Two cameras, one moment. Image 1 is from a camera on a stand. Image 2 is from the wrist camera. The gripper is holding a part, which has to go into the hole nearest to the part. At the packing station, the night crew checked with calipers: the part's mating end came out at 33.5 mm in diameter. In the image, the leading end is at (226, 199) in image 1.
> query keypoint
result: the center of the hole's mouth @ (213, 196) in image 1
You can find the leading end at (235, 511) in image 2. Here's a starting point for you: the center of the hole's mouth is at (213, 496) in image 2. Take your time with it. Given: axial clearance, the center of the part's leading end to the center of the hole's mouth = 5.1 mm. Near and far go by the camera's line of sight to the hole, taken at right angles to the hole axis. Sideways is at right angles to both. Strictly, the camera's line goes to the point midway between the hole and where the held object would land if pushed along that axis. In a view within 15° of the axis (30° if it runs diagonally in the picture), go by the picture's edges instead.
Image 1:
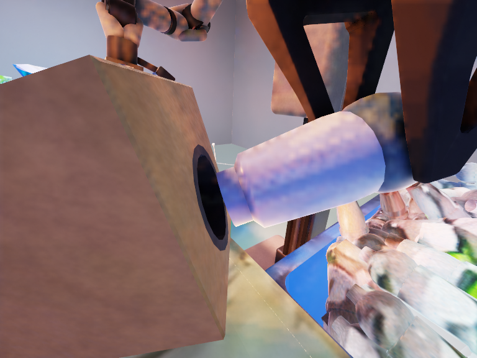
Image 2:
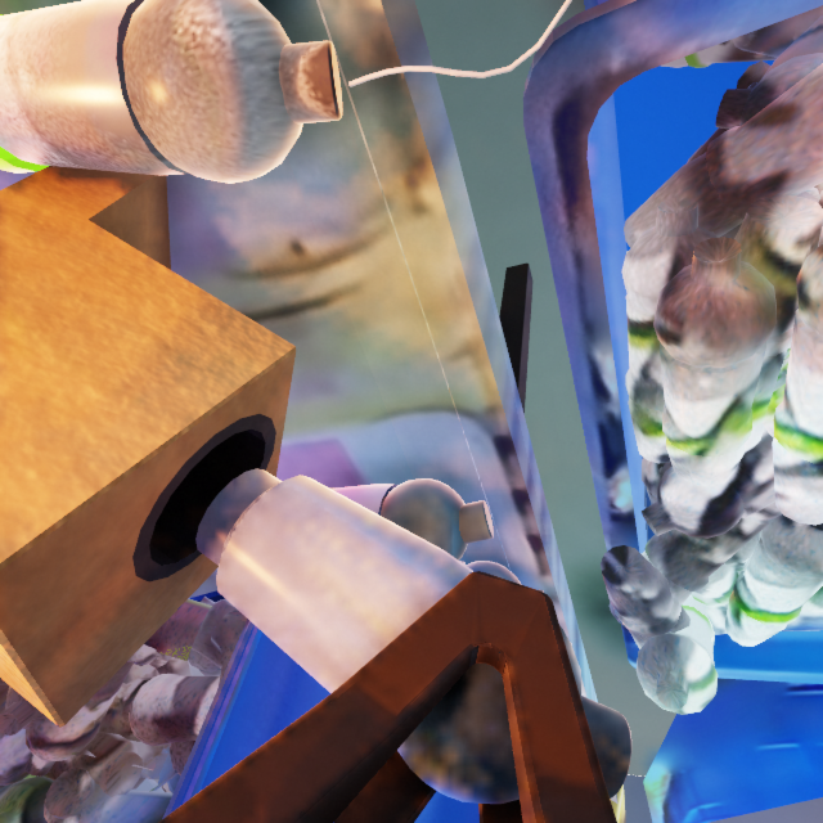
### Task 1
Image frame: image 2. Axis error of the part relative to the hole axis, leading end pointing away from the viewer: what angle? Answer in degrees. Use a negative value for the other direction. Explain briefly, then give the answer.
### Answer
If it were straight, the part would be seen about 71° from end-on
It's seen about 63° from end-on
Its rear end leans 71 - 63 = 8° toward the viewer, so its leading end points away from the viewer
Answer: 8
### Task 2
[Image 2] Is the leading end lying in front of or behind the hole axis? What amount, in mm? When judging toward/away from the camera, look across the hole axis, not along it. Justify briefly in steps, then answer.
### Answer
Image 2: leading end at (235, 511), hole at (213, 496)
Image 1: leading end at (226, 199), hole at (213, 196)
Let g be the gap along the axis, d the offset away from image 2's camera, and s the offset downward in image 2
s ≈ 0.0 mm
In image 2 it looks 5.9 mm out along the axis: 0.93 g + 0.37 d = 5.9
In image 1 it looks 2.4 mm across the axis (down is positive): 0.77 d - 0.64 s = 2.4
Solving: g = 5.1 mm, d = 3.1 mm
Answer: 3.1 mm behind
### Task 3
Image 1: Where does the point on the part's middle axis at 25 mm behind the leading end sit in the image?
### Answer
(287, 177)
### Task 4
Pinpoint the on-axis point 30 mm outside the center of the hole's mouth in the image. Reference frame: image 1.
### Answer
(287, 178)
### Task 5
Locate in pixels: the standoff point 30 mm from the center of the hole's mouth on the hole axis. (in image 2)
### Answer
(325, 573)
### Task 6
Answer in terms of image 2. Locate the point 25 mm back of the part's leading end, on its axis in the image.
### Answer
(324, 573)
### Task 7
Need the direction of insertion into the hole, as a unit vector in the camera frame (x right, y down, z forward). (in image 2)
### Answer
[-0.84, -0.51, 0.17]
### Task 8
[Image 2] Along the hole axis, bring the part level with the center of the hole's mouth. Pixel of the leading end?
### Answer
(217, 499)
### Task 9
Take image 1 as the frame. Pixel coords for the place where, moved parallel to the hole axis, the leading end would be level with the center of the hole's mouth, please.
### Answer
(213, 202)
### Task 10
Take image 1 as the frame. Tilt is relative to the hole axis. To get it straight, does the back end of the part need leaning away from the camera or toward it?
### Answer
Toward the camera
